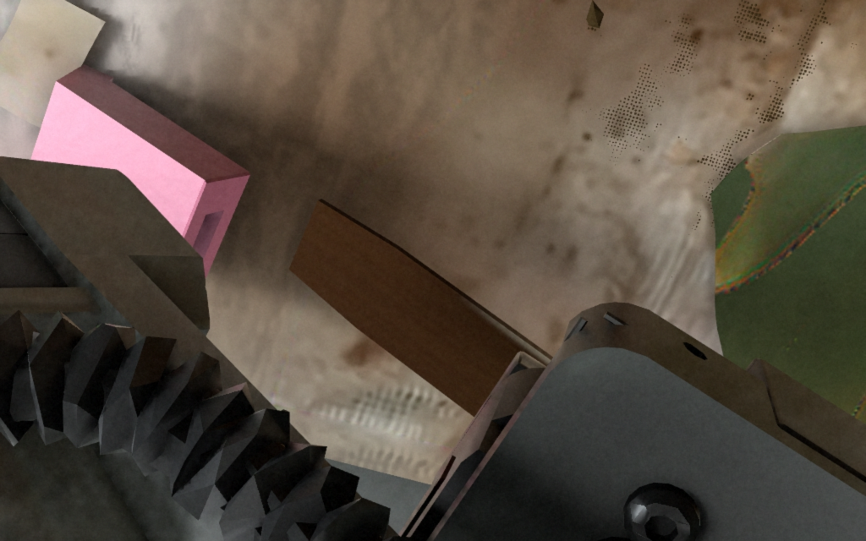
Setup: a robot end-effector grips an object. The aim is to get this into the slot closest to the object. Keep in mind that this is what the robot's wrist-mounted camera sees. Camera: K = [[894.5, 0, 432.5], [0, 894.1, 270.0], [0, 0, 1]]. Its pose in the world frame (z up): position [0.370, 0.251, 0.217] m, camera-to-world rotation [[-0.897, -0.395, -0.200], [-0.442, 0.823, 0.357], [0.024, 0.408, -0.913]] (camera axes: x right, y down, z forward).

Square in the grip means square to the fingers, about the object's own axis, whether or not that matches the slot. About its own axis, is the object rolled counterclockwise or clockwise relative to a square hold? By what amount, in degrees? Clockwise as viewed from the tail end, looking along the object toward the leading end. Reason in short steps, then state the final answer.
Across its leading end, its midline runs from (290, 268) to (319, 198)
Square in the fingers, that would run from (285, 271) to (325, 197)
So it's rolled about 12° counterclockwise
Answer: 12° counterclockwise

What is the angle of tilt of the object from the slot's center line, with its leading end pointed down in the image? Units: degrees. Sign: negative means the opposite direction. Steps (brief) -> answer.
Leading end at (304, 234)
30 mm back along its center line: (414, 315)
If it were straight, that would be at (418, 310)
The difference has a component of 7.0 px down in the image
At about 4.8 px/mm, that's 7.0 / 4.8 = 1.5 mm
Its tail end leans asin(1.5 / 30) = 3° that way, so its leading end points up in the image
Answer: -3

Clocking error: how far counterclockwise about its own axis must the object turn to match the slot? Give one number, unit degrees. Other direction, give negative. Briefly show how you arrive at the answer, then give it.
Across its leading end, its midline runs from (290, 268) to (319, 198)
Matched to the slot, that would run from (286, 270) to (324, 197)
So it's rolled about 10° counterclockwise
Answer: -10

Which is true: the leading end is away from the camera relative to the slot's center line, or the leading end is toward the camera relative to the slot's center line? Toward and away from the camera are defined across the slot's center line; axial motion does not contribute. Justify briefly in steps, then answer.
Leading end at (304, 234), slot at (193, 265)
Gap along the axis ≈ 19.6 mm
Pushed straight in, it lands at (234, 188)
Its miss has a component of 11.2 px toward the camera
Scale that way ≈ 1.96 px/mm
Offset = 11.2 / 1.96 = 5.7 mm
Answer: Toward

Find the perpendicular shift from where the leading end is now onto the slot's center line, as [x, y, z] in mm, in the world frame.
[1.6, 19.7, 3.3]

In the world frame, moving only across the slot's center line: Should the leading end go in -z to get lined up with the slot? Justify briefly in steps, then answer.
Move down in the image ≈ 19.2 mm, along [0.20, 0.89, 0.41]
Move away from the camera ≈ 5.7 mm, along [-0.38, 0.46, -0.80]
z: 19.2 × 0.41 + 5.7 × -0.8 = 3.3 mm
Answer: No

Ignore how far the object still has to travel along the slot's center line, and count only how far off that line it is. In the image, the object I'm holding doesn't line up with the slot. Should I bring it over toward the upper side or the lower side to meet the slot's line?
lower

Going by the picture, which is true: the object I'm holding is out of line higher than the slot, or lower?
higher

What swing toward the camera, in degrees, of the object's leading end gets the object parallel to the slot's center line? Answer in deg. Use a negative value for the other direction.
0

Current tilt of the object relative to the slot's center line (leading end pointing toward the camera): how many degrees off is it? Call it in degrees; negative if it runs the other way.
0
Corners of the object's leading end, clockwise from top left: (318, 199), (321, 198), (292, 267), (288, 269)
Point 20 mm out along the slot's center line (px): (262, 313)
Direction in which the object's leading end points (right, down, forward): [-0.79, -0.57, 0.22]
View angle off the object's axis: 69°
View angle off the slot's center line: 65°
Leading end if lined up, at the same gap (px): (261, 312)
